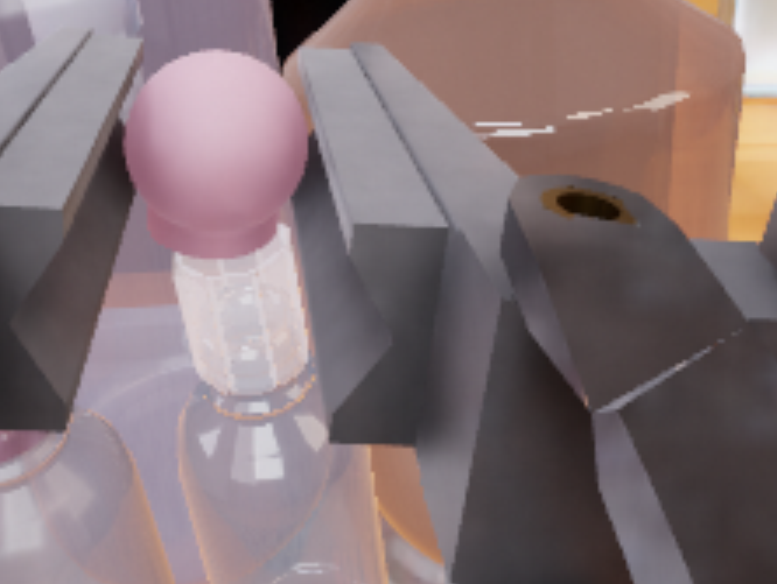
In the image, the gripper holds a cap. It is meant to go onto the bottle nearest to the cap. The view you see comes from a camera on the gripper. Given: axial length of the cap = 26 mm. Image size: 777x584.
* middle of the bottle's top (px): [231, 243]
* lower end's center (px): [212, 220]
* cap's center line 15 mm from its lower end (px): [217, 129]
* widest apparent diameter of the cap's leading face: 132 px
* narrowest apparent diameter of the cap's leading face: 75 px
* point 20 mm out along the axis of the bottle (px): [206, 122]
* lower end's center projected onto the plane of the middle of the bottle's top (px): [217, 245]
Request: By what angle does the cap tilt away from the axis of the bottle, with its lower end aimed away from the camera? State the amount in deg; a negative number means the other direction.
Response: 3
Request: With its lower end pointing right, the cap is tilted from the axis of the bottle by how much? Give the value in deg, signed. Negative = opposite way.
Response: -13
